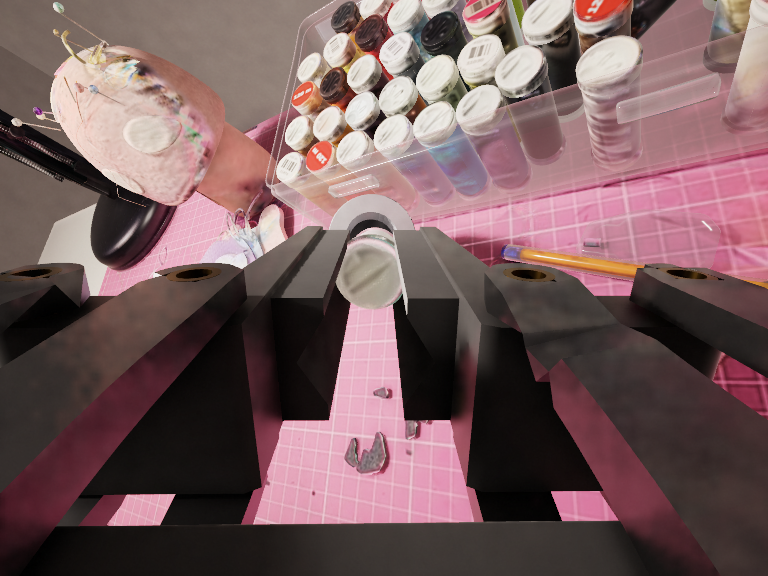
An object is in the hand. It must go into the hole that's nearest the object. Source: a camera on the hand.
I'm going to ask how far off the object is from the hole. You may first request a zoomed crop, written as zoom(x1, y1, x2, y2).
zoom(300, 150, 450, 300)
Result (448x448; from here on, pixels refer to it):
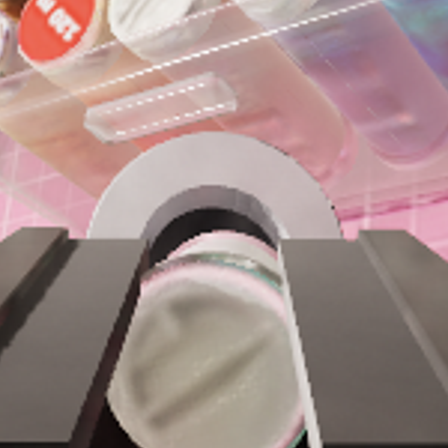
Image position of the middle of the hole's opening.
(216, 264)
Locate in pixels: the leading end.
(227, 305)
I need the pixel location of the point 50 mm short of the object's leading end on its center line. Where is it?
(209, 345)
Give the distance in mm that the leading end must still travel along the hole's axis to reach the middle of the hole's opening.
Can't tell exactly from nearly end-on: about 0 to 5 mm. A look from the side would settle it.
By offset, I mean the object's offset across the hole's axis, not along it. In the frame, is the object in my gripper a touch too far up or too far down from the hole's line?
down
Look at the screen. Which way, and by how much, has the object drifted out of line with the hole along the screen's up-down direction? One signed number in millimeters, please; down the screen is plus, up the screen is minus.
+6 mm
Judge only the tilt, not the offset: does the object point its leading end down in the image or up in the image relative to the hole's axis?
up
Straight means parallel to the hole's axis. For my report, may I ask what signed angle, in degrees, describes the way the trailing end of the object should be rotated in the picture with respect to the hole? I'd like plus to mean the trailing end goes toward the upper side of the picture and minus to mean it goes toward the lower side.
+6.3°
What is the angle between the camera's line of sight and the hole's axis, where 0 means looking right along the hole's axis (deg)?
4.3°
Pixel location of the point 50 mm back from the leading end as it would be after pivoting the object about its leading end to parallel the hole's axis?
(237, 283)
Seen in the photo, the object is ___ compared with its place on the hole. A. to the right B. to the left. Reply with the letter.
A
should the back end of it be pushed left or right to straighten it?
right
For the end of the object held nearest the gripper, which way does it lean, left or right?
left
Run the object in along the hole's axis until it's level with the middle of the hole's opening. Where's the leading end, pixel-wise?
(227, 306)
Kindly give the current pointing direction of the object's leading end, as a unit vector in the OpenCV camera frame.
[0.01, -0.16, 0.99]
